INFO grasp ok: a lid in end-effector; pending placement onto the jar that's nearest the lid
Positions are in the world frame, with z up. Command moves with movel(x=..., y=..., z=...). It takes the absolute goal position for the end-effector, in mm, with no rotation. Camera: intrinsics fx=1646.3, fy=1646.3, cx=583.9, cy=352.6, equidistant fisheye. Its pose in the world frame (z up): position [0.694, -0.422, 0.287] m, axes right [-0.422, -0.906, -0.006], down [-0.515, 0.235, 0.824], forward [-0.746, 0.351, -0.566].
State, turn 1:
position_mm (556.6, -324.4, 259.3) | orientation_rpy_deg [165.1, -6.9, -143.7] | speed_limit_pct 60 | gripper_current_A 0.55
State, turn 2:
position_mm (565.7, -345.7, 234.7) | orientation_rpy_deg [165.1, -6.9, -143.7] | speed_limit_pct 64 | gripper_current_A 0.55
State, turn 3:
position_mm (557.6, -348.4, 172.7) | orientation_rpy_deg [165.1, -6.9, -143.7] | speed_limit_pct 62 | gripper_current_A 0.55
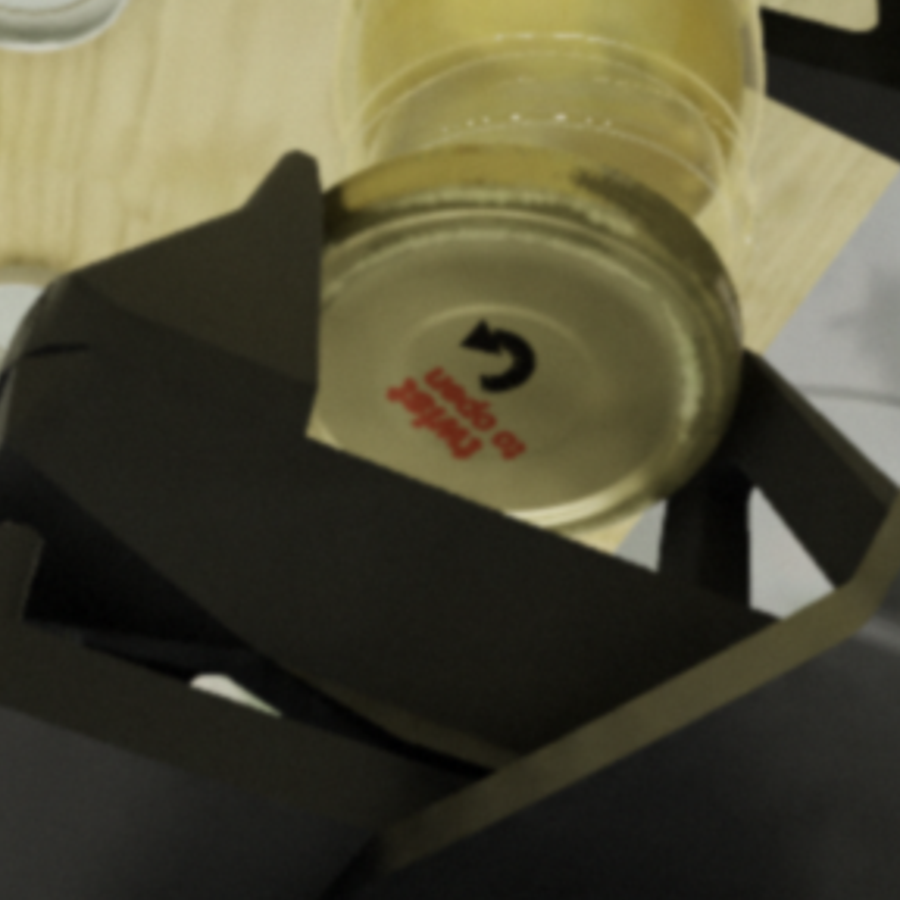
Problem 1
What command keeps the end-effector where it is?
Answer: movel(x=557.6, y=-348.4, z=172.7)
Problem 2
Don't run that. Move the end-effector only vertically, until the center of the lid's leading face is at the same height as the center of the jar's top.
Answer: movel(x=557.6, y=-348.4, z=160.6)
